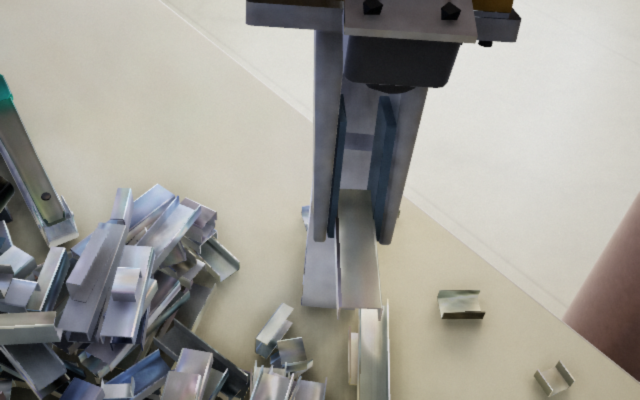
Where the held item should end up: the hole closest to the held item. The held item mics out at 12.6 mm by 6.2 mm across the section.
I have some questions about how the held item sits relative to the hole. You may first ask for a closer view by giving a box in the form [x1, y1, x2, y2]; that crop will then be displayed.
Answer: [210, 90, 420, 300]
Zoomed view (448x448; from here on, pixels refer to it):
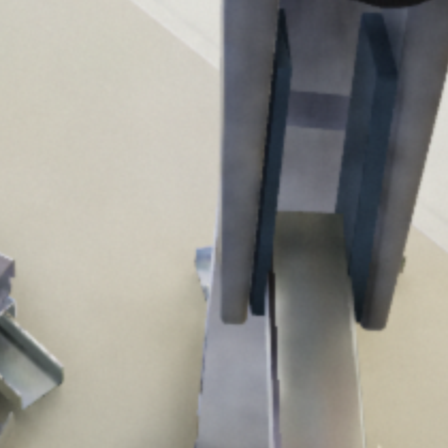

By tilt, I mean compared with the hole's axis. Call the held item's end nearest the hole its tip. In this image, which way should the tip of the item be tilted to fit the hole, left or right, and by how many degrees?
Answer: Right, 3.6 degrees

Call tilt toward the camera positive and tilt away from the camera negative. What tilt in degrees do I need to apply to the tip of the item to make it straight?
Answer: +3.2°

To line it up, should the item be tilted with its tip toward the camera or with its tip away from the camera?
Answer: Tilt it 3.2° with its tip toward the camera.

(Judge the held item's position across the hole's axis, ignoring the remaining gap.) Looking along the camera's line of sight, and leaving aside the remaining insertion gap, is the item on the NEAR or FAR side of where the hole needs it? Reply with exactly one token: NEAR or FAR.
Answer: FAR

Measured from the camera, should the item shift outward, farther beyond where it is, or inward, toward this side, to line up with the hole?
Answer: Inward

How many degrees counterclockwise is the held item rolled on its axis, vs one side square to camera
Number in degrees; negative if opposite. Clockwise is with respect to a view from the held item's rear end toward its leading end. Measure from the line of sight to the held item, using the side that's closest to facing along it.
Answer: -8.2

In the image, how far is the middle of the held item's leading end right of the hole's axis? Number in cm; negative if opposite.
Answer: 0.0

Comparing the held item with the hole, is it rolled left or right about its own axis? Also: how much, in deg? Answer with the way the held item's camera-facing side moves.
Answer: Left, 0.6 degrees
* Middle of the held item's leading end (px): [304, 225]
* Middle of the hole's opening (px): [310, 110]
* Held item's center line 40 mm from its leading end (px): [316, 426]
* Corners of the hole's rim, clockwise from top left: [269, 88], [356, 96], [350, 131], [265, 123]
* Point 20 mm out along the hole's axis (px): [307, 196]
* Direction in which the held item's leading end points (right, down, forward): [-0.01, -0.70, 0.72]
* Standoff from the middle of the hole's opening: 2.3 cm
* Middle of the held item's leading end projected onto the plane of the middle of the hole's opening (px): [307, 126]
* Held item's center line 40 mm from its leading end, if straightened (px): [298, 436]
